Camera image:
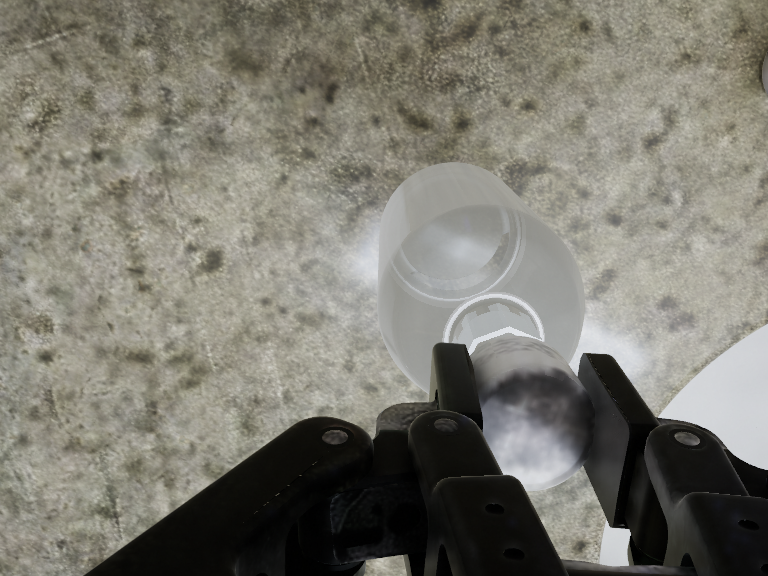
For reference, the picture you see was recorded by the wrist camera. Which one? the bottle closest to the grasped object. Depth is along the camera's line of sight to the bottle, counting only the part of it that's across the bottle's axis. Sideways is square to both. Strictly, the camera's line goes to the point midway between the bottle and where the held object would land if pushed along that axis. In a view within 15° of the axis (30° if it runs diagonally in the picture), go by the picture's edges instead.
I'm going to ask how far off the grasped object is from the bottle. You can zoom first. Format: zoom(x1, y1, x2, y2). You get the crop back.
zoom(430, 260, 610, 440)
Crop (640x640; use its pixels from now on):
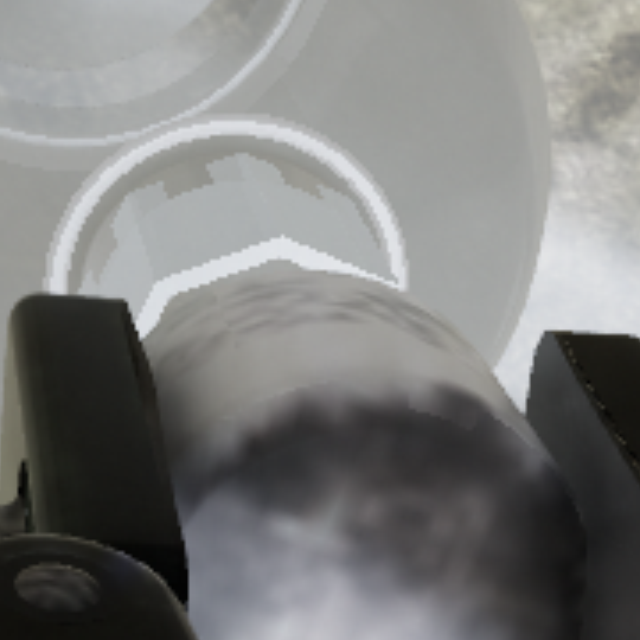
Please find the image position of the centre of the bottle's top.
[269, 397]
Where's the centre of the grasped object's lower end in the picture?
[299, 476]
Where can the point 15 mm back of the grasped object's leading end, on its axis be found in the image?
[338, 566]
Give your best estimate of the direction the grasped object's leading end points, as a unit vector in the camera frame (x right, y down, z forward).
[0.01, -0.22, 0.97]
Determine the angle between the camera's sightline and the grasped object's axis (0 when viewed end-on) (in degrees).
23
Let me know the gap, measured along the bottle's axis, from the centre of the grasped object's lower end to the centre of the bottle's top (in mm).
7.4
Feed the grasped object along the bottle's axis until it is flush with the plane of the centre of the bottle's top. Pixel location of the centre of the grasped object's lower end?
[282, 432]
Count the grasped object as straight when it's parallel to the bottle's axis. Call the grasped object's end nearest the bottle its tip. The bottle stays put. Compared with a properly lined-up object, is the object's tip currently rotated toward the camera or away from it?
The tip is rotated 3° away from the camera.
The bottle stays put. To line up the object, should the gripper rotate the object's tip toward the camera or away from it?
Rotate the tip 3° toward the camera.
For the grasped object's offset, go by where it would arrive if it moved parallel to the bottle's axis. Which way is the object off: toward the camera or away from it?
Away from the camera, 2.8 mm.
